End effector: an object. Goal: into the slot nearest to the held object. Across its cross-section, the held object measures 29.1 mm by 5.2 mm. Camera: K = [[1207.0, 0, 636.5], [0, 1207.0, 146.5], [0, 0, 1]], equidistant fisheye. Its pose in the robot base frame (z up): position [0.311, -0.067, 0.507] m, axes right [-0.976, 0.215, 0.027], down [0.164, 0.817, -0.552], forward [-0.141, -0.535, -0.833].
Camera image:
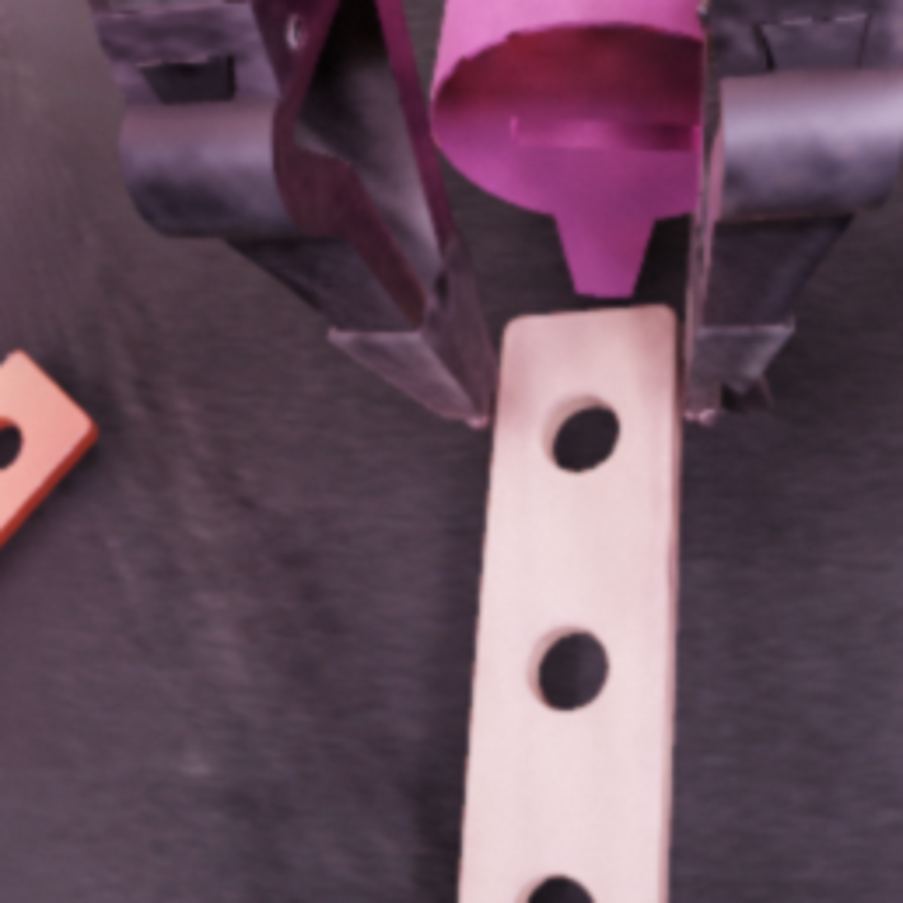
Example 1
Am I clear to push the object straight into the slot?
No. Twist the object 18.2 deg clockwise, as seen from its back end. Then push it straight in.

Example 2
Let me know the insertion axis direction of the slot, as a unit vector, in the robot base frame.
[-0.24, -0.97, 0.00]

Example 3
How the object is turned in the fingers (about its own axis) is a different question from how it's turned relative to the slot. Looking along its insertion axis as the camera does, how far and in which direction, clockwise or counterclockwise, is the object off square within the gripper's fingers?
It's 10.9° counterclockwise off square in the fingers.

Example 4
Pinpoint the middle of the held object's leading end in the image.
(593, 316)

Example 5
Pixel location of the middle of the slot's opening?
(604, 135)

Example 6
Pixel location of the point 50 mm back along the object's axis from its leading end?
(576, 622)

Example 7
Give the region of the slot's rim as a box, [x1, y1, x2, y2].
[510, 118, 698, 152]

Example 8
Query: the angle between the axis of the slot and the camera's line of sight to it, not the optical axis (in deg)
56.0 deg

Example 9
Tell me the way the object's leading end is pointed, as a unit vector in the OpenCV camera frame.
[0.04, -0.83, 0.56]

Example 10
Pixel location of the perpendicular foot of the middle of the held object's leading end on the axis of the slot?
(595, 313)

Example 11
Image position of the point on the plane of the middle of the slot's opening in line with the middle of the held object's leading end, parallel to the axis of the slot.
(603, 138)

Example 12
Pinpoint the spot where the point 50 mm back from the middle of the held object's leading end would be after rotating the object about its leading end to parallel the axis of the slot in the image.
(578, 622)
